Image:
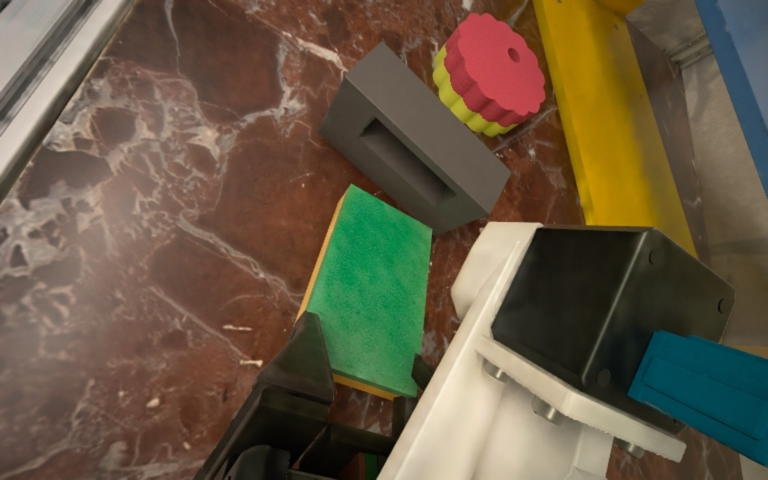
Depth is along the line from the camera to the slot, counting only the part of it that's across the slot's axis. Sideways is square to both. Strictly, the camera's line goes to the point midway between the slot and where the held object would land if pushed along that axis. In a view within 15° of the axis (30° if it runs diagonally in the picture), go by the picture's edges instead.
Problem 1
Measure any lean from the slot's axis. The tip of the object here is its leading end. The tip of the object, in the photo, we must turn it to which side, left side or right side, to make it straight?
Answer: right
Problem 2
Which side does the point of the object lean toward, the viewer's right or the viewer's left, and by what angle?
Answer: The viewer's left, 16.5°
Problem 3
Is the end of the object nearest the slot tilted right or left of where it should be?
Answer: left
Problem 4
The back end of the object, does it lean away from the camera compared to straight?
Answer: No
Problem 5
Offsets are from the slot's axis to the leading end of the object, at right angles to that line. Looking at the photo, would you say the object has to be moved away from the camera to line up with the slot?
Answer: No
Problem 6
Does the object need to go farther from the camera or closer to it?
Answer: Closer to the camera, by 32.6 mm.
